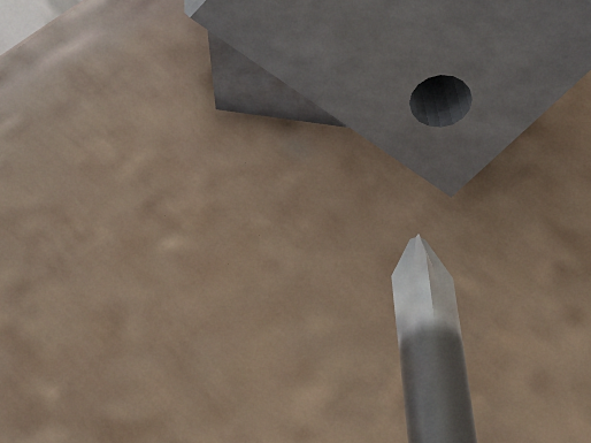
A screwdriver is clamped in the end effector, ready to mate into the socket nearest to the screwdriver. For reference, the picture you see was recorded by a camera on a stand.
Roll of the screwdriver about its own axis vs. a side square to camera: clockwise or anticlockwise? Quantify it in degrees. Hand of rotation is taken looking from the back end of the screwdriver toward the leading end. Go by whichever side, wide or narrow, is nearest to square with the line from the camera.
35° anticlockwise
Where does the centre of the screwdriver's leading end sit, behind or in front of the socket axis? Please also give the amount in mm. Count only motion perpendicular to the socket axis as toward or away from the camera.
4.5 mm in front
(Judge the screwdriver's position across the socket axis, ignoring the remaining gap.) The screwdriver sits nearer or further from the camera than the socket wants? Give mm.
Nearer, 4.5 mm.
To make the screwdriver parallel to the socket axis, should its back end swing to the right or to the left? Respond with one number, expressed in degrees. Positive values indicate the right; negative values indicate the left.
2
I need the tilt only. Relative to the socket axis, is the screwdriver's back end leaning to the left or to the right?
Left
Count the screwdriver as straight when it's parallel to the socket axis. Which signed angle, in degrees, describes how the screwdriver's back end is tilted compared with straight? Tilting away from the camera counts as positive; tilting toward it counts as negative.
+2°
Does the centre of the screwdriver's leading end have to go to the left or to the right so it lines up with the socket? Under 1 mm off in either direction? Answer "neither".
Right
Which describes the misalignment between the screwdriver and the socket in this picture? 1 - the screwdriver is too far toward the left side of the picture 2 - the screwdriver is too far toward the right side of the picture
1
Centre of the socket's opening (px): x=440, y=101
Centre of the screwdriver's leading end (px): x=417, y=239
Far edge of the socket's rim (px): x=445, y=126
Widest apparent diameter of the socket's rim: 63 px
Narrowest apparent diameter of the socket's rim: 51 px
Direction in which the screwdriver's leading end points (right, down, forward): [-0.01, -0.59, 0.81]
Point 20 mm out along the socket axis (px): x=467, y=219
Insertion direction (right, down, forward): [-0.04, -0.55, 0.83]
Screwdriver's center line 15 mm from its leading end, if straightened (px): x=438, y=353
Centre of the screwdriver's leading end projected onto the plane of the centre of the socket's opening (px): x=387, y=75
